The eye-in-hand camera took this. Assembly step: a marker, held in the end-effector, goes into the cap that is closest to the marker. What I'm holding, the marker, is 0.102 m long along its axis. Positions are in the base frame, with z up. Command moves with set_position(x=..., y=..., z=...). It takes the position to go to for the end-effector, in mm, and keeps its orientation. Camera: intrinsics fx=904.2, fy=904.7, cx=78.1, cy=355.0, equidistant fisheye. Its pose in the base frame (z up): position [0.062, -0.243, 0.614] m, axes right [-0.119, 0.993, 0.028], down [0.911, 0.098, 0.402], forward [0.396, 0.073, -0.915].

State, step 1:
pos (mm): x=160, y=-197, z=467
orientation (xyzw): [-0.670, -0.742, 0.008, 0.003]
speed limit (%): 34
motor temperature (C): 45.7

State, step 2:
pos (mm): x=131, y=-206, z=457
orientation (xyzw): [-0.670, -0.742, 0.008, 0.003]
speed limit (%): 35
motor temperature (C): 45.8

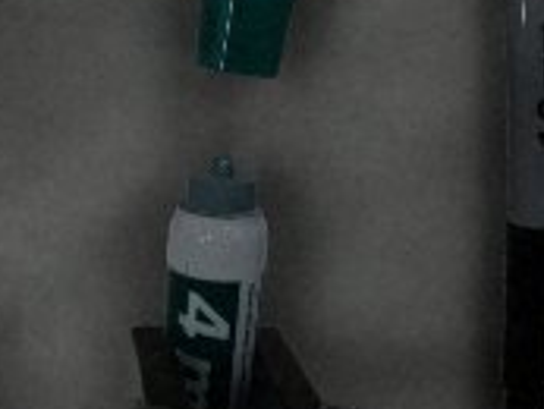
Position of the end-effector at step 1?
x=160, y=-197, z=467

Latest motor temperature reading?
45.8 C

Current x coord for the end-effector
131
